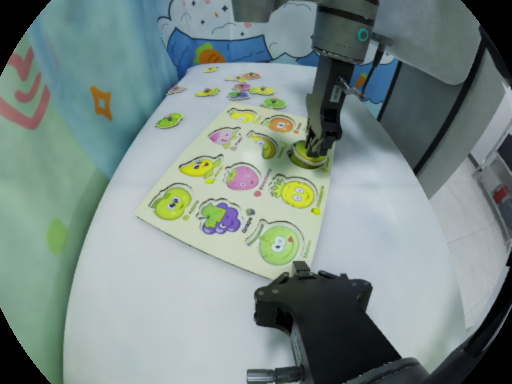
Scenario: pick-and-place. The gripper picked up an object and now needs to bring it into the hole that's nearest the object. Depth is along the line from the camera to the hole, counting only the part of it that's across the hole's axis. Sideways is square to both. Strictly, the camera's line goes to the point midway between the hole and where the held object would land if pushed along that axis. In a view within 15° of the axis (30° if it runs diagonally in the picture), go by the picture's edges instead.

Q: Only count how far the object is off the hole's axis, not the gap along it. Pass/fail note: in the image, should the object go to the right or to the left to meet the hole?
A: To the left
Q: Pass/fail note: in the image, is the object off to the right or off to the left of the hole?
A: Off to the right
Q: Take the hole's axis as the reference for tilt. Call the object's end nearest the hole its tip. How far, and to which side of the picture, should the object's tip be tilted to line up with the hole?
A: 9.8° to the right
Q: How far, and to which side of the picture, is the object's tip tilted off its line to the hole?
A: 9.8° to the left
